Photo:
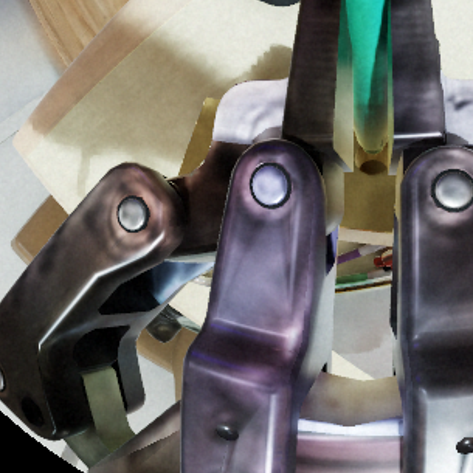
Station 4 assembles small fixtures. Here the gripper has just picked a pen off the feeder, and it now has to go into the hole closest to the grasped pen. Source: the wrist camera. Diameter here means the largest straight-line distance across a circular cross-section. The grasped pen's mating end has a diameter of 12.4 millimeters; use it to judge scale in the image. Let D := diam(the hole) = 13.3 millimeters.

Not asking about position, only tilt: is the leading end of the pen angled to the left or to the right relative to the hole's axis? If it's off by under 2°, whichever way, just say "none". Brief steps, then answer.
Leading end at (372, 145)
50 mm back along its center line: (370, 71)
If it were straight, that would be at (371, 71)
The difference has a component of 1.0 px to the left
At about 4.03 px/mm, that's 1.0 / 4.03 = 0.2 mm
Its rear end leans asin(0.2 / 50) = 0° that way
Final answer: none

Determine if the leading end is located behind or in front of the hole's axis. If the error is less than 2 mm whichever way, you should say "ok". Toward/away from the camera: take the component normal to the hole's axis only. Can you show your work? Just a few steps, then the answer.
Leading end at (372, 145), hole at (372, 158)
Gap along the axis ≈ 3.7 mm
Pushed straight in, it lands at (372, 149)
Its miss has a component of 9.1 px away from the viewer
Scale that way ≈ 2.47 px/mm
Offset = 9.1 / 2.47 = 3.7 mm
Final answer: Behind

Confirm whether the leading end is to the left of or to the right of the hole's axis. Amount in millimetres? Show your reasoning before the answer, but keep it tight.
Leading end at (372, 145), hole at (372, 158)
Gap along the axis ≈ 3.7 mm
Pushed straight in, it lands at (372, 149)
Its miss has a component of 0.3 px to the right
Scale that way ≈ 2.69 px/mm
Offset = 0.3 / 2.69 = 0.1 mm
Final answer: Right, 0.1 mm
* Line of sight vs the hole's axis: 19°
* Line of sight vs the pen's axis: 21°
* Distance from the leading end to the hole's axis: 3.7 mm
